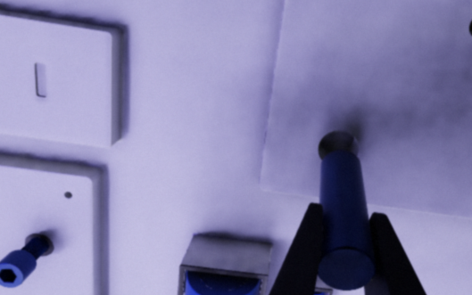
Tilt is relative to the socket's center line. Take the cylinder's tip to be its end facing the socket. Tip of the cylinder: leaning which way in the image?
Right

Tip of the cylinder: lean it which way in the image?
Left

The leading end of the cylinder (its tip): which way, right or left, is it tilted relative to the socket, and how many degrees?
Right, 4°

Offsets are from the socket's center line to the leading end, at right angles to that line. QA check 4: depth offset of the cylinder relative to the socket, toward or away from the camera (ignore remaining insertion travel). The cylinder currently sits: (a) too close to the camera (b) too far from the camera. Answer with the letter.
b

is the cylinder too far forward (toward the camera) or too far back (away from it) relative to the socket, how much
too far back, 4 mm

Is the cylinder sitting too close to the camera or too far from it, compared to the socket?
Too far

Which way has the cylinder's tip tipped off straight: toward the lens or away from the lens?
Toward the lens, by 4°.
